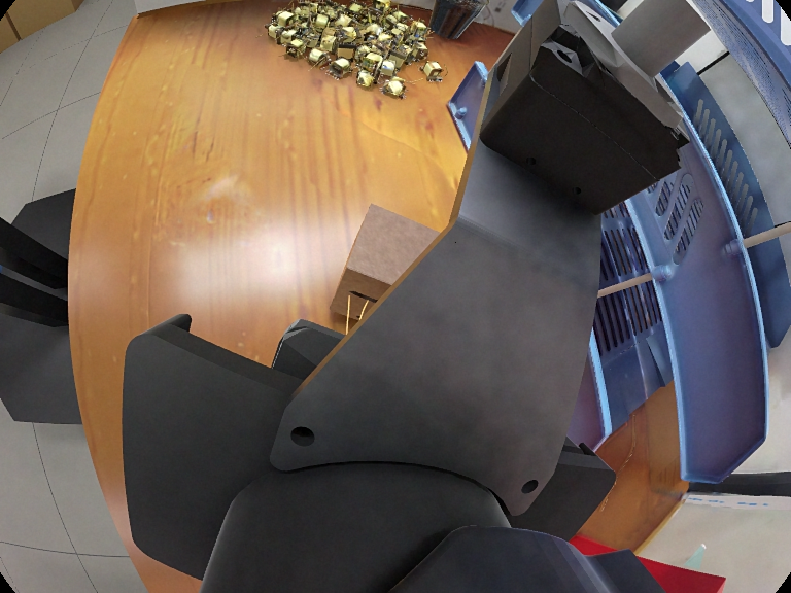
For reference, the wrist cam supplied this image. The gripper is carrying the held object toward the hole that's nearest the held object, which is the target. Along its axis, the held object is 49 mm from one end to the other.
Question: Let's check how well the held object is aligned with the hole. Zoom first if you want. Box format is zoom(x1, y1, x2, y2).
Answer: zoom(330, 250, 440, 360)
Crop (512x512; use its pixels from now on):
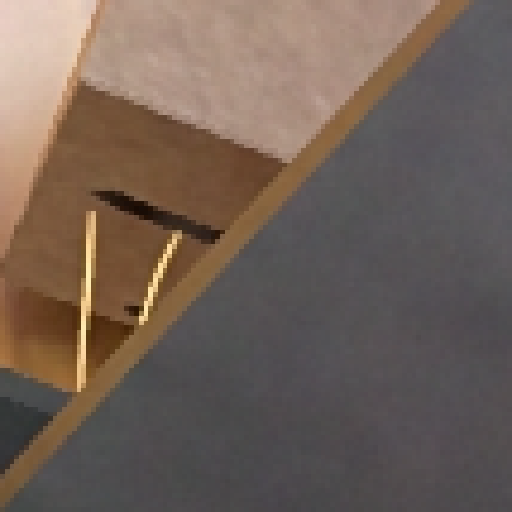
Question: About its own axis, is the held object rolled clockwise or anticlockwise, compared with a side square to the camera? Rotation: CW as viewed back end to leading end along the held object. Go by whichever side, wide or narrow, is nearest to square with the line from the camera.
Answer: Anticlockwise
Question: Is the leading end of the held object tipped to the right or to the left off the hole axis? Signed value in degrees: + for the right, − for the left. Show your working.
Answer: Leading end at (187, 234)
10 mm back along its center line: (167, 307)
If it were straight, that would be at (164, 311)
The difference has a component of 1.8 px to the right
At about 9.27 px/mm, that's 1.8 / 9.27 = 0.2 mm
Its back end leans asin(0.2 / 10) = 1° that way, so its leading end points to the left
Final answer: -1
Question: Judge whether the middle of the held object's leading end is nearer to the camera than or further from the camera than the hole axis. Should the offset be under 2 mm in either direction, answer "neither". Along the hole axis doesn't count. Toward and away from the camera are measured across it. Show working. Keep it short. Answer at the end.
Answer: Leading end at (187, 234), hole at (189, 227)
Gap along the axis ≈ 1.1 mm
Pushed straight in, it lands at (189, 226)
Its miss has a component of 1.9 px nearer to the camera
Scale that way ≈ 4.41 px/mm
Offset = 1.9 / 4.41 = 0.4 mm
Final answer: neither
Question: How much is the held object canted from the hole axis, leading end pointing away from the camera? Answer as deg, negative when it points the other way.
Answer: 6
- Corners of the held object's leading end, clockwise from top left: (93, 210), (282, 253), (281, 257), (93, 215)
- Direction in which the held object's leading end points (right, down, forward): [0.17, -0.78, 0.60]
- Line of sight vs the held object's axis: 55°
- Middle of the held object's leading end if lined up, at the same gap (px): (186, 236)
